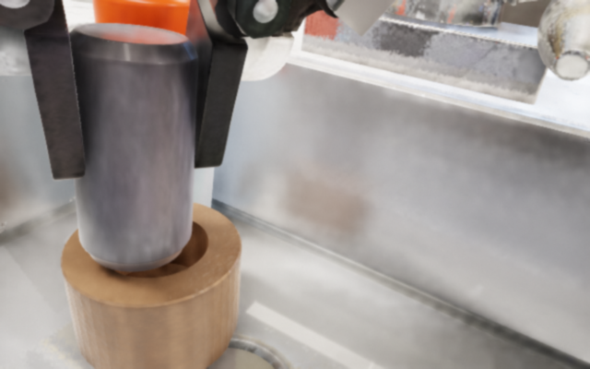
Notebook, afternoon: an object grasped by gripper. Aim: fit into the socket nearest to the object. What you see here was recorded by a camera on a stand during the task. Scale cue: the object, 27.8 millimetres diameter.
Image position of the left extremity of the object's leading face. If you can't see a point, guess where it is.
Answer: (86, 247)
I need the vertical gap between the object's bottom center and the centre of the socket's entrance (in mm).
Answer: 1.9
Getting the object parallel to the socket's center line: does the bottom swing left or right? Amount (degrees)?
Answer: 3.2° right
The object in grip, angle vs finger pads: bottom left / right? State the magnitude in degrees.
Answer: 1.2° left
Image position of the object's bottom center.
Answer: (138, 243)
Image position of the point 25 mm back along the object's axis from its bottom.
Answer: (136, 158)
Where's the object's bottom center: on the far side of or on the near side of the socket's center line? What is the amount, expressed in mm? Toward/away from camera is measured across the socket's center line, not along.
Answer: 1.9 mm to the near side
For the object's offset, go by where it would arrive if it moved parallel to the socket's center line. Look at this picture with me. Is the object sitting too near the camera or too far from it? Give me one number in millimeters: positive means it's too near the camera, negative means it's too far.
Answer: +1.9 mm
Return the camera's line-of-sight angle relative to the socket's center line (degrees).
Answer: 53.1
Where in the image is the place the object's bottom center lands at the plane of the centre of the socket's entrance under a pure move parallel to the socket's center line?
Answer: (138, 249)
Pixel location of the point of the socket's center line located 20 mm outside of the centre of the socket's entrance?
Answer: (151, 180)
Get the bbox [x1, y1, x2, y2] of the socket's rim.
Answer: [100, 214, 208, 277]
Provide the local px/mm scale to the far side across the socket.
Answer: 2.2
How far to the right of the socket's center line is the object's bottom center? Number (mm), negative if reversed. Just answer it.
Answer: -4.7
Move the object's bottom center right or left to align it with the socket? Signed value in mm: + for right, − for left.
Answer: 4.7
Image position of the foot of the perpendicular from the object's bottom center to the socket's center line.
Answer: (155, 237)
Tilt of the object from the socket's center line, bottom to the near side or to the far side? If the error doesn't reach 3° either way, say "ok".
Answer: ok
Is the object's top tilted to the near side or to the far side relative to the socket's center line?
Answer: far side
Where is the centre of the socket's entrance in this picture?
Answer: (156, 242)
